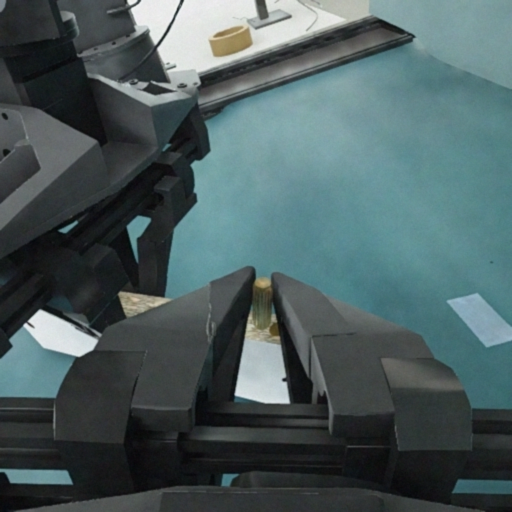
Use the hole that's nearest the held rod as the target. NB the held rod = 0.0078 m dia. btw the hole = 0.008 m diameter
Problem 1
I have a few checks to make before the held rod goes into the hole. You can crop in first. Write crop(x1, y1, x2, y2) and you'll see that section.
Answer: crop(200, 270, 310, 380)
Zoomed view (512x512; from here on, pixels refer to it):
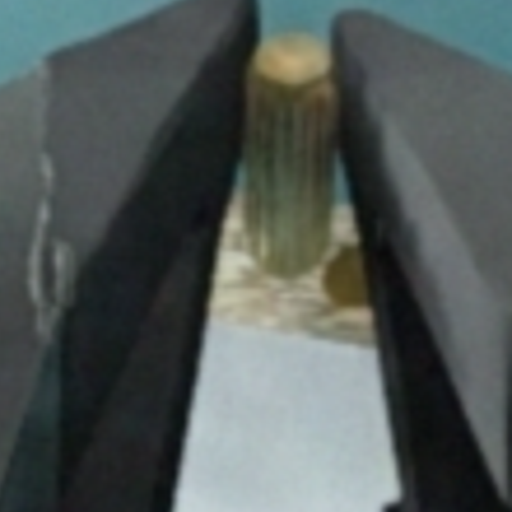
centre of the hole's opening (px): [364, 275]
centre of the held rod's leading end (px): [286, 256]
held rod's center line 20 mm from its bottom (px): [292, 97]
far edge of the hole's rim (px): [352, 244]
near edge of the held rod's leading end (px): [296, 287]
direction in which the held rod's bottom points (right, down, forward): [-0.02, 0.76, 0.65]
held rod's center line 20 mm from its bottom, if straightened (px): [226, 98]
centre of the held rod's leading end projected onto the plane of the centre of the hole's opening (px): [303, 301]
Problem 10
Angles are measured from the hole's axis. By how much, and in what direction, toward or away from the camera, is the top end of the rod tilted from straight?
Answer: 6° toward the camera
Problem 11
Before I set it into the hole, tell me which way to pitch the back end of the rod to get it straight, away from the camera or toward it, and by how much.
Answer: Away from the camera by 6°
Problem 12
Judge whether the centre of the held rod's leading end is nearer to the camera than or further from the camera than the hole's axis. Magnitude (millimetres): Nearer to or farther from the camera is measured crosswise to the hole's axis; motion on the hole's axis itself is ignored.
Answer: 0 mm
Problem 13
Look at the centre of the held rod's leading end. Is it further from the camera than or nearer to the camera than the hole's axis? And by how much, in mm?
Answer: 0 mm
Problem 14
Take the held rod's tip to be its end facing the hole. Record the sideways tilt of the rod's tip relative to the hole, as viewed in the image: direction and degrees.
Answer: Left, 15°
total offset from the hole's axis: 6 mm
